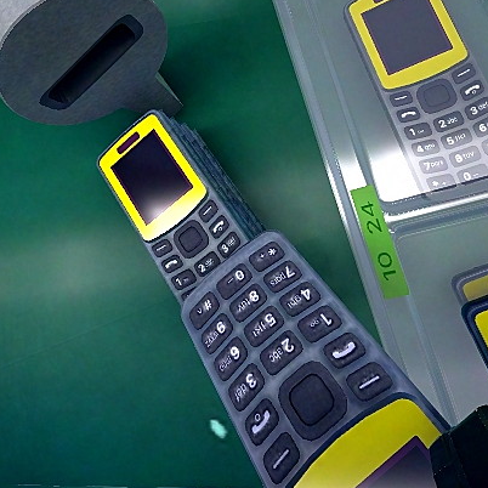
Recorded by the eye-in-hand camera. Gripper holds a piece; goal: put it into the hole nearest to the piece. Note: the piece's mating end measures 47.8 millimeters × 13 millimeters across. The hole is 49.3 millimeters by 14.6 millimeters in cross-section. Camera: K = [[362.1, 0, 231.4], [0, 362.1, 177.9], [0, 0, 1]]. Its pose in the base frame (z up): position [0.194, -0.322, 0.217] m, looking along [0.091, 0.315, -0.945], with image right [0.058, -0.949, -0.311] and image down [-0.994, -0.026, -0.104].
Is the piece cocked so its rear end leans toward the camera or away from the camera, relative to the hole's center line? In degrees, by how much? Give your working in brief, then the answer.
If it were straight, the piece would be seen about 85° from end-on
It's seen about 59° from end-on
Its rear end leans 85 - 59 = 26° toward the camera, so its leading end points away from the camera
So: Toward, 26°
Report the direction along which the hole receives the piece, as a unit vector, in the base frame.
[0.76, 0.64, 0.00]
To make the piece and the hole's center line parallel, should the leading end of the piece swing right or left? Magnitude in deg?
0°
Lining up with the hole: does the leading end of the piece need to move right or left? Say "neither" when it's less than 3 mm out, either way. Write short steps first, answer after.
Leading end at (226, 264), hole at (92, 66)
Gap along the axis ≈ 109.9 mm
Pushed straight in, it lands at (93, 65)
Its miss has a component of 1.0 px right
Scale that way ≈ 2.18 px/mm
Offset = 1.0 / 2.18 = 0.5 mm
So: neither
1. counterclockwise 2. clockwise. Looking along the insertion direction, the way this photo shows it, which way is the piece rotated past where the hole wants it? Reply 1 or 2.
2
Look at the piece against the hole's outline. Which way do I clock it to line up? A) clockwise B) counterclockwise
B
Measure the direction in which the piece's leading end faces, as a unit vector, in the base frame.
[0.60, 0.69, -0.40]
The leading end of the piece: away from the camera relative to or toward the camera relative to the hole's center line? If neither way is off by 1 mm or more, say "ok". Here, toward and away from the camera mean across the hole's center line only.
ok
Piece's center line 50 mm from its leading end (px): (310, 389)
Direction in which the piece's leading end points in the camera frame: [-0.50, -0.57, 0.65]
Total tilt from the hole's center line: 25°
